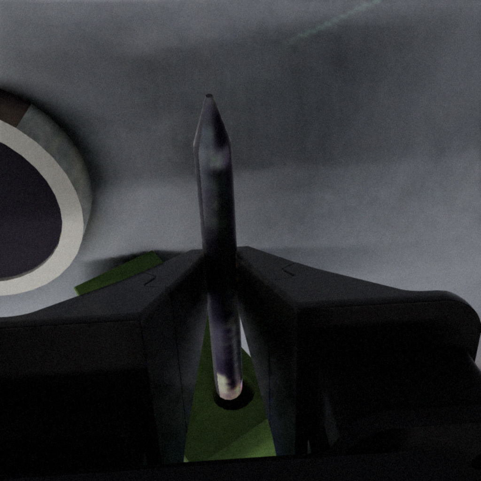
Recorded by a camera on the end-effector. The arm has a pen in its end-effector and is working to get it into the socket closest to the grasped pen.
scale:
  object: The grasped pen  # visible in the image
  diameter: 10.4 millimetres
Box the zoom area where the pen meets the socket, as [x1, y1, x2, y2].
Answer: [150, 280, 280, 410]
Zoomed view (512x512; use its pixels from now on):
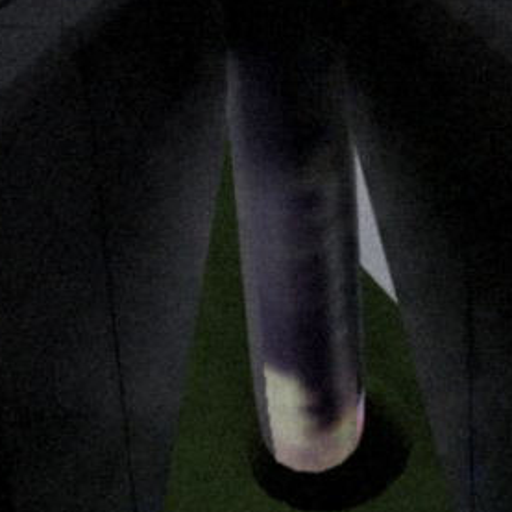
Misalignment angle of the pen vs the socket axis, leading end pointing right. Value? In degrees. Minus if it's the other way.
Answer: -3
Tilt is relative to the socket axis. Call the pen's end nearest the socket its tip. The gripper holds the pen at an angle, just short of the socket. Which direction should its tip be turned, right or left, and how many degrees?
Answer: Right, 3 degrees
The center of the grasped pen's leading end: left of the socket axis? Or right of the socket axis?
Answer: Left
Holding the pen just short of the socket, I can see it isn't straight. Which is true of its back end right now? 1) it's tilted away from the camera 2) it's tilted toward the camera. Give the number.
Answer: 2
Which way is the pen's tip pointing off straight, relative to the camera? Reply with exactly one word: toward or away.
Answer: away
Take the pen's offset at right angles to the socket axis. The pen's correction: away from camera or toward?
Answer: Toward the camera.
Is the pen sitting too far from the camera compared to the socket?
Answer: Yes
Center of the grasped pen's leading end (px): (312, 432)
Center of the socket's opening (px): (329, 438)
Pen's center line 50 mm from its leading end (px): (290, 105)
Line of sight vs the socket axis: 36°
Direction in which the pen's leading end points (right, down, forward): [0.02, 0.71, 0.71]
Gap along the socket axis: 0.6 mm
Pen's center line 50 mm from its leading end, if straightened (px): (243, 51)
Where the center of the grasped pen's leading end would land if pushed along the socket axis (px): (312, 435)
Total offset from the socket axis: 1.6 mm
